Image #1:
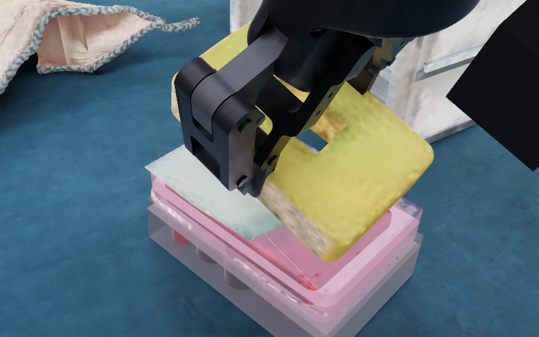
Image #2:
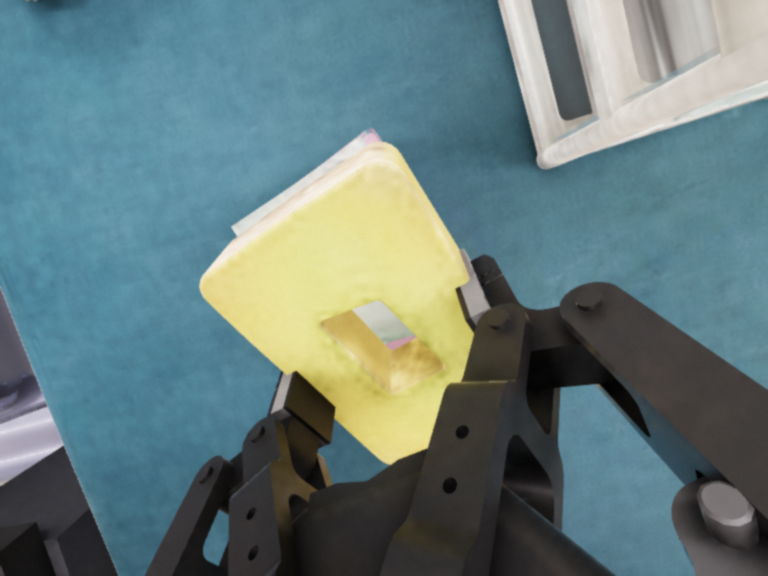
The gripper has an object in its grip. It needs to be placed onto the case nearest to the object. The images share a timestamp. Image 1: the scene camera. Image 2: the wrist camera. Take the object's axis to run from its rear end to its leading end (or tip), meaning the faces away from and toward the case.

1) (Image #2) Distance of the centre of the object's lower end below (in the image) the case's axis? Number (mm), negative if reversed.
1.5
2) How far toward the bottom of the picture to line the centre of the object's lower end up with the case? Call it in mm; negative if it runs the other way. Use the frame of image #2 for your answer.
-1.5
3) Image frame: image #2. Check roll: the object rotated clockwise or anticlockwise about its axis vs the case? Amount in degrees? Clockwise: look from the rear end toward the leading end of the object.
Clockwise, 1°
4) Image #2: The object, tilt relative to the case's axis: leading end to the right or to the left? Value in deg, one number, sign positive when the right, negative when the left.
-1
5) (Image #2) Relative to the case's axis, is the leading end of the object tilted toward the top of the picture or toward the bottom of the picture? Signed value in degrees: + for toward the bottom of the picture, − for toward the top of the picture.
-24
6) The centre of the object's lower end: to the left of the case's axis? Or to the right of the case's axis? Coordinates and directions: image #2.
Right
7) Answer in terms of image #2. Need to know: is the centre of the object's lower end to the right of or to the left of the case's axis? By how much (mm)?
Right, 5.9 mm
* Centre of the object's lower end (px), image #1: (293, 142)
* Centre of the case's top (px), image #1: (278, 187)
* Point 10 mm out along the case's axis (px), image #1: (279, 172)
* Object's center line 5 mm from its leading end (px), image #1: (295, 137)
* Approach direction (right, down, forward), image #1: [-0.03, 0.76, 0.64]
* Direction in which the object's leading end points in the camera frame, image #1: [-0.15, 0.45, 0.88]
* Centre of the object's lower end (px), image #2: (388, 311)
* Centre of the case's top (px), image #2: (376, 295)
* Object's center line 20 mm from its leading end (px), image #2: (389, 346)
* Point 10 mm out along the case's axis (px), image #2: (375, 298)
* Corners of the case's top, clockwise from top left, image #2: (225, 227), (371, 124), (520, 359), (379, 444)
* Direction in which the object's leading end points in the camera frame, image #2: [0.00, -0.53, 0.85]
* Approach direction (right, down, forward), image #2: [0.02, -0.15, 0.99]
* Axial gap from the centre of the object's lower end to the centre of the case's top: 29.3 mm
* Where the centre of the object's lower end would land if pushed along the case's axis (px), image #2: (388, 298)
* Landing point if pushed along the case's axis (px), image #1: (290, 187)
